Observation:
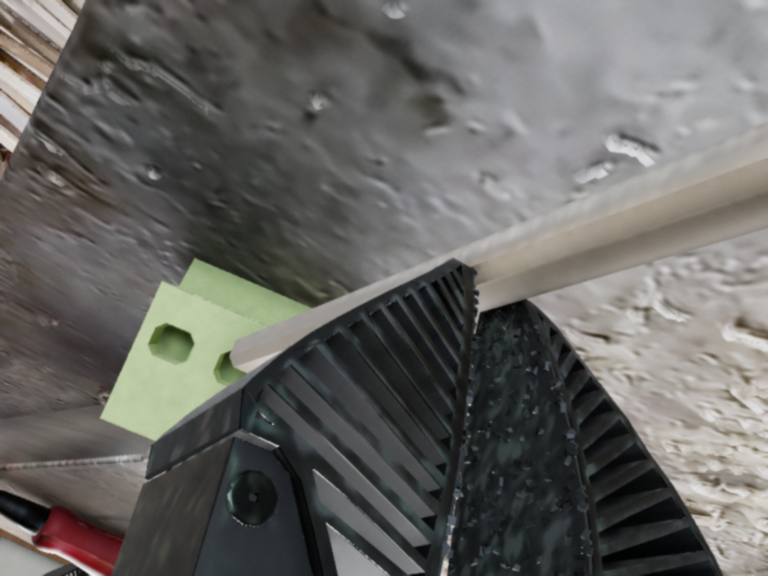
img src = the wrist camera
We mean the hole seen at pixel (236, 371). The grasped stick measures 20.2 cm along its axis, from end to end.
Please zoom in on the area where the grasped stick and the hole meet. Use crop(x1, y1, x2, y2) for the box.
crop(180, 280, 330, 430)
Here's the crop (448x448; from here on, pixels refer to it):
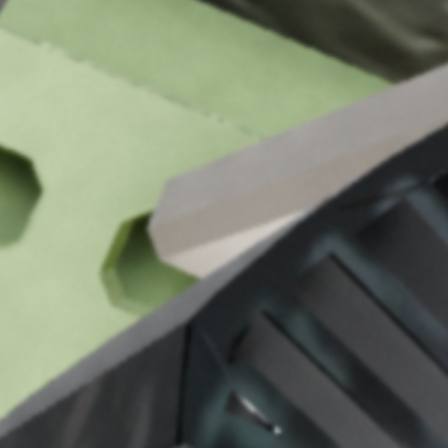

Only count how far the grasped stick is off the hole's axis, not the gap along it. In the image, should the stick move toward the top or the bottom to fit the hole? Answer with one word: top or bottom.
bottom

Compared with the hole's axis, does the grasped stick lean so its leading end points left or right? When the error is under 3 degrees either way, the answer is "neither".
Left

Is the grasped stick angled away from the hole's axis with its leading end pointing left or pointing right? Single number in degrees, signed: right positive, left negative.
-24

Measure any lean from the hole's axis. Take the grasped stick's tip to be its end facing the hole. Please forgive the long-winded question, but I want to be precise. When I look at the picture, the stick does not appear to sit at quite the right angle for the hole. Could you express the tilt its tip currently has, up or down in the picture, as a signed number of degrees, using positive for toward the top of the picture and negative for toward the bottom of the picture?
-9°
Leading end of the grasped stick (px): [210, 229]
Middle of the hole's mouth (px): [167, 272]
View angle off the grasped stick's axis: 22 degrees
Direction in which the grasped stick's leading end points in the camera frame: [-0.50, 0.20, 0.85]

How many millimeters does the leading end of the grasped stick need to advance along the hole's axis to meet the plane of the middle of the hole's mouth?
Hard to tell when looking along the axis: probably 14 to 38 mm. A side view would help.
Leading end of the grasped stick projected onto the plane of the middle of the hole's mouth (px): [222, 223]
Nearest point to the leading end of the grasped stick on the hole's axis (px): [150, 282]
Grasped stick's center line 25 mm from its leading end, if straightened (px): [190, 238]
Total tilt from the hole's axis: 26 degrees
